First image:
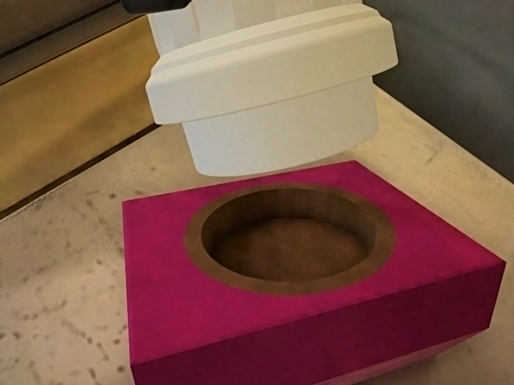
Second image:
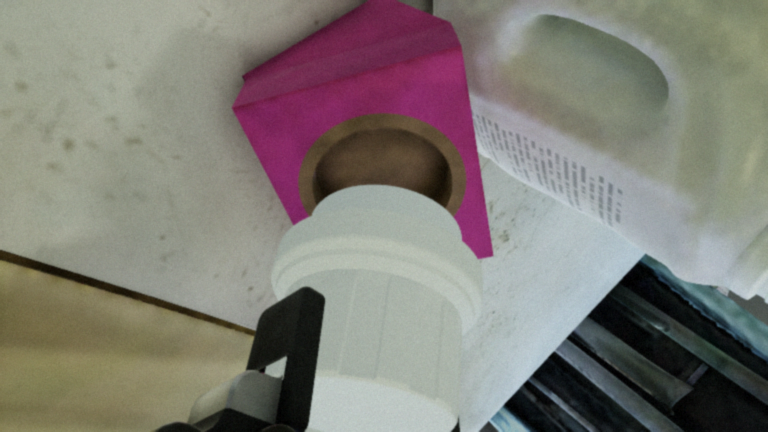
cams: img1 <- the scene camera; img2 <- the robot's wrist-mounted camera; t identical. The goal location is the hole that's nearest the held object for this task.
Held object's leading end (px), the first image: [285, 145]
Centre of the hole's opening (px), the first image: [287, 226]
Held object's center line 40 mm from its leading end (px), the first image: [254, 11]
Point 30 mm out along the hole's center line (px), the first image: [286, 145]
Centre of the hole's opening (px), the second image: [382, 189]
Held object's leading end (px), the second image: [385, 237]
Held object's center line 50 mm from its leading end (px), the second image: [364, 364]
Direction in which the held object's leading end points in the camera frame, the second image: [0.13, -0.76, 0.63]
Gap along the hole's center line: 30.0 mm
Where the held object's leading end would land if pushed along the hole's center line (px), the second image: [383, 190]
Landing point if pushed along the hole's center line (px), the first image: [286, 226]
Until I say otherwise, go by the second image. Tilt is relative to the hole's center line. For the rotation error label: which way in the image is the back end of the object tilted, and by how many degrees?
Left, 10°
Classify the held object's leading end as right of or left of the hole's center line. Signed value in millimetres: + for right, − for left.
0.2
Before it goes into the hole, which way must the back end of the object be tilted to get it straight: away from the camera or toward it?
The back end must be tilted 10° toward the camera.
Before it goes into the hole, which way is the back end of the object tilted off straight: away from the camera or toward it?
The back end is tilted 10° away from the camera.
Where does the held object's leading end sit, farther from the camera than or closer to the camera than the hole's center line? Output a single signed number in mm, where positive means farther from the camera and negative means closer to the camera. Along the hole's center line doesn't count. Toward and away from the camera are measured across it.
0.3
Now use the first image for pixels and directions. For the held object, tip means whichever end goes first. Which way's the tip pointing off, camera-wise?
Toward the camera.
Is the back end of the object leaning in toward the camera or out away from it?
away
